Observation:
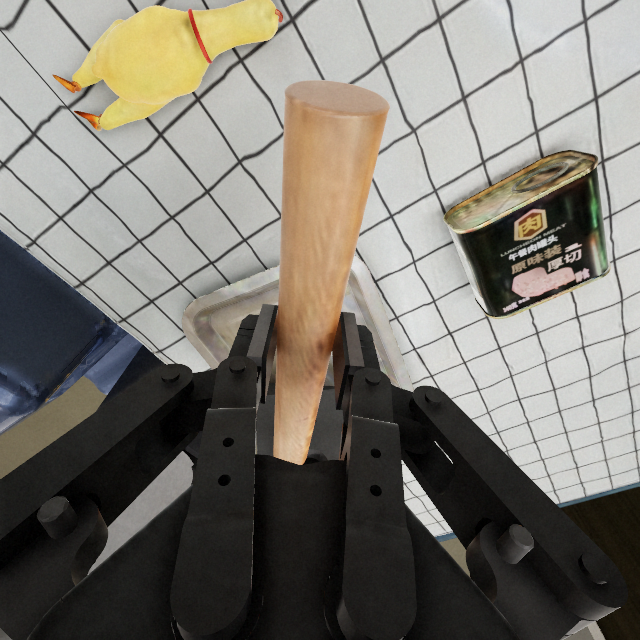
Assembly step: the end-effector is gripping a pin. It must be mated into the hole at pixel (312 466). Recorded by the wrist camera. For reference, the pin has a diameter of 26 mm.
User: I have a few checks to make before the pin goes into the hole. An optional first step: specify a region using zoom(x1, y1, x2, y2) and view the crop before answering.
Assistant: zoom(210, 360, 350, 500)
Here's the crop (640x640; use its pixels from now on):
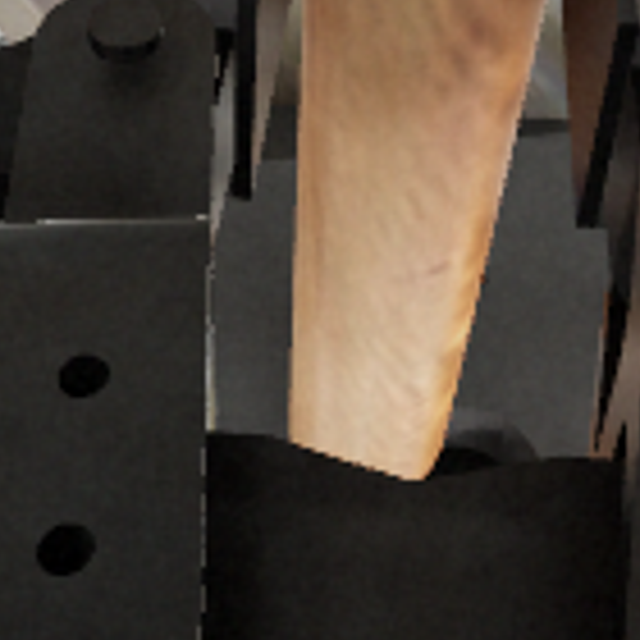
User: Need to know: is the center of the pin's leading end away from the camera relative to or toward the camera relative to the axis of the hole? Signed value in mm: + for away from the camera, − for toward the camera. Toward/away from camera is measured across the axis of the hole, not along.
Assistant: +0.8
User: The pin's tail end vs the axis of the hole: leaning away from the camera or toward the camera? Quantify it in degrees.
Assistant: Toward, 1 degree
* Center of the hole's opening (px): (468, 487)
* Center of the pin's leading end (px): (367, 422)
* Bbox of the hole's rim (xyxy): [389, 408, 545, 572]
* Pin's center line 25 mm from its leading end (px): (375, 364)
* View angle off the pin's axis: 19 degrees
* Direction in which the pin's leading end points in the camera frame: [-0.11, 0.66, 0.75]
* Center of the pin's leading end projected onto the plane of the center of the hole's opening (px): (362, 451)
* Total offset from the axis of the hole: 19.5 mm
